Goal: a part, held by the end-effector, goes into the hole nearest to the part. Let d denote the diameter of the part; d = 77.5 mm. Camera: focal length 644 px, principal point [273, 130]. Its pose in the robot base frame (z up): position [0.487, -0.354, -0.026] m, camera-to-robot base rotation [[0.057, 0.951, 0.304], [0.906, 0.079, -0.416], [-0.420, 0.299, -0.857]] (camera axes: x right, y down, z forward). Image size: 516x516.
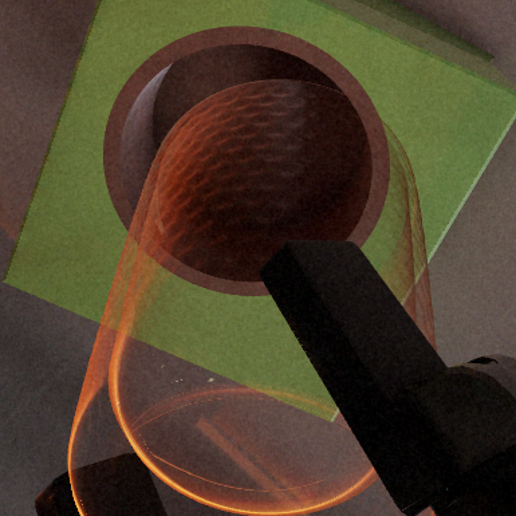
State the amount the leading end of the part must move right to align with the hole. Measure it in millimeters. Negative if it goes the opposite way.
-13
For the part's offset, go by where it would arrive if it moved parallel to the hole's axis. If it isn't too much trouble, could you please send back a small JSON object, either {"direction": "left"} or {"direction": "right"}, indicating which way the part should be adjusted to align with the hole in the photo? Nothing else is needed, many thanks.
{"direction": "left"}
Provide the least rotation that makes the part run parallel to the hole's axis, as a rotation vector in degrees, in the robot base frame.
[1, -5, 2]
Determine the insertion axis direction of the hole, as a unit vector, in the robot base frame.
[0.00, -0.34, -0.94]
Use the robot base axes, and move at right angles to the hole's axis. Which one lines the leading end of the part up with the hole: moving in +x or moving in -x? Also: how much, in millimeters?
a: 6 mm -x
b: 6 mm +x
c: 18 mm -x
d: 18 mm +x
a
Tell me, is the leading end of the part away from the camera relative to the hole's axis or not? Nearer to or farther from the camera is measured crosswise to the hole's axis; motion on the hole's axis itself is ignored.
Yes
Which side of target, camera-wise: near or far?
Far.
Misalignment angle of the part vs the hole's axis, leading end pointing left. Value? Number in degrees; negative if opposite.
3
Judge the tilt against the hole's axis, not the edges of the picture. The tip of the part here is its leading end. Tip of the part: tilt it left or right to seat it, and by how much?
Right by 3°
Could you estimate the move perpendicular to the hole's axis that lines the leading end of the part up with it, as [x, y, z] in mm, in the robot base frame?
[-6.2, -11.5, 4.1]
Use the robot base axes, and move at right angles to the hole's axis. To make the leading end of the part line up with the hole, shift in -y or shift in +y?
-y
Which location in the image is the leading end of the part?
[281, 203]
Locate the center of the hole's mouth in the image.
[243, 170]
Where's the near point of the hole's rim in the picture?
[275, 48]
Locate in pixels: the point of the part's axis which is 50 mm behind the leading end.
[270, 318]
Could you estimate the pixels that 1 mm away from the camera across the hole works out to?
3.0
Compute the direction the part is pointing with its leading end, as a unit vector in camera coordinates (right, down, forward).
[0.06, -0.40, 0.91]
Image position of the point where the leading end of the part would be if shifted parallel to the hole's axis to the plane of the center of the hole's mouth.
[284, 188]
